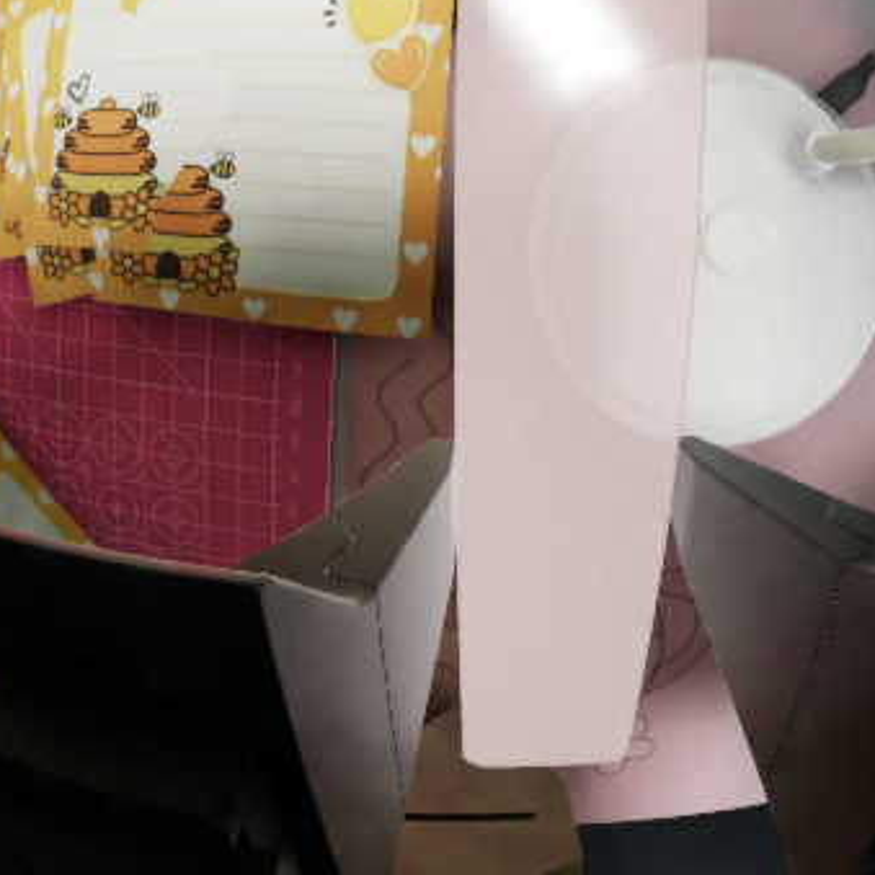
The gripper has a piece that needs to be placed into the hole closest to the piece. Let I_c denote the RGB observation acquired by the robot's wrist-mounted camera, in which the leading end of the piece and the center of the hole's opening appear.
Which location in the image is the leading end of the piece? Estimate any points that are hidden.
(545, 762)
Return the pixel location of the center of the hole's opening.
(461, 817)
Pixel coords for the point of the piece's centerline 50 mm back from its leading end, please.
(558, 598)
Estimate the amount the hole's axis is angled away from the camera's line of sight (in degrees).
43°
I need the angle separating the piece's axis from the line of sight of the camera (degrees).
36°
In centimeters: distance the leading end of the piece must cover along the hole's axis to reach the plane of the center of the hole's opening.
2.6 cm
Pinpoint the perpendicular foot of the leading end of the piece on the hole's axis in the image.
(458, 743)
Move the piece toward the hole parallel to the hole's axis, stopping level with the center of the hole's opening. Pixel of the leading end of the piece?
(541, 837)
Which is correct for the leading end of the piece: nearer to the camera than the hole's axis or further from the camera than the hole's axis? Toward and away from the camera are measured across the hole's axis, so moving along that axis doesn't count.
Nearer
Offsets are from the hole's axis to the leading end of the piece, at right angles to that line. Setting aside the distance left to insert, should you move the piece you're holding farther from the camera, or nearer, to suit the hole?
Farther
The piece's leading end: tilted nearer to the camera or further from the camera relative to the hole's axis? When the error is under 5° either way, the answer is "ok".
Further
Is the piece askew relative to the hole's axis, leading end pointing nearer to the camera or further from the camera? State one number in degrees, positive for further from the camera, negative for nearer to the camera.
12
